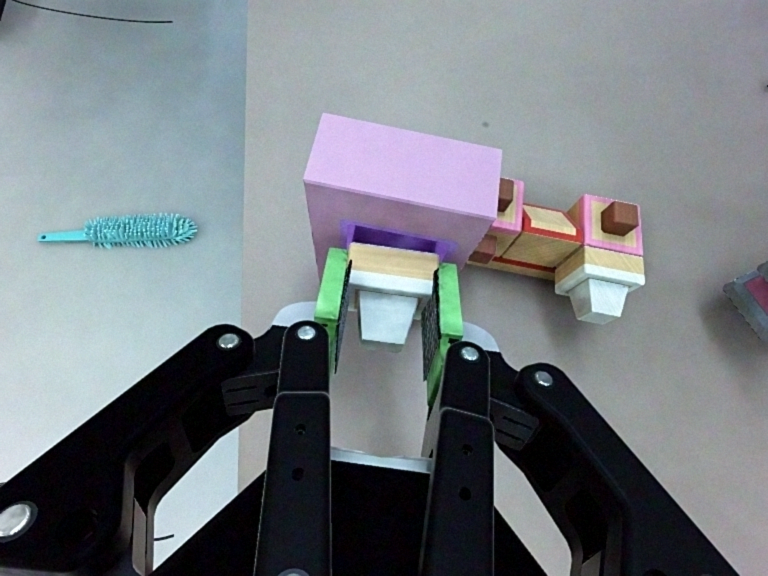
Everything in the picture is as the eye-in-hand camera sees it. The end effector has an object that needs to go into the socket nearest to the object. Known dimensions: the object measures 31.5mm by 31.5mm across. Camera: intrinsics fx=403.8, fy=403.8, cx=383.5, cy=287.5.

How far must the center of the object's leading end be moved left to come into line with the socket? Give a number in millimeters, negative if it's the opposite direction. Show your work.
Leading end at [390, 264], socket at [393, 256]
Gap along the axis ≈ 5.3 mm
Pushed straight in, it lands at [393, 252]
Its miss has a component of 0.9 px left
Scale that way ≈ 2.57 px/mm
Offset = 0.9 / 2.57 = 0.4 mm
Answer: -0.4
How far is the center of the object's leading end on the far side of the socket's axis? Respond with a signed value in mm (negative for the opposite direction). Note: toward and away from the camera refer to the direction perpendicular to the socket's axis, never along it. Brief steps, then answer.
Leading end at [390, 264], socket at [393, 256]
Gap along the axis ≈ 5.3 mm
Pushed straight in, it lands at [393, 252]
Its miss has a component of 3.8 px toward the camera
Scale that way ≈ 1.13 px/mm
Offset = 3.8 / 1.13 = 3.4 mm
Answer: -3.4
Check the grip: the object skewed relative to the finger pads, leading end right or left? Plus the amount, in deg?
0°
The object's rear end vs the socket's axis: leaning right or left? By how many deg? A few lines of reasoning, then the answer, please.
Leading end at [390, 264]
30 mm back along its center line: [381, 341]
If it were straight, that would be at [376, 340]
The difference has a component of 5.2 px right
At about 2.82 px/mm, that's 5.2 / 2.82 = 1.8 mm
Its rear end leans asin(1.8 / 30) = 3° that way, so its leading end points left
Answer: 3° right
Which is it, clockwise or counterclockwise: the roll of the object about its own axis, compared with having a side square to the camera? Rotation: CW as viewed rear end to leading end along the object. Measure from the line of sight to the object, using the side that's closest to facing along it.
clockwise
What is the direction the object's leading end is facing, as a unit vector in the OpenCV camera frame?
[0.11, -0.93, 0.35]
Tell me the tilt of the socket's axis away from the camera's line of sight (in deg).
64
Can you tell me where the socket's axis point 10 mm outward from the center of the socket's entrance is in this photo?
[389, 279]
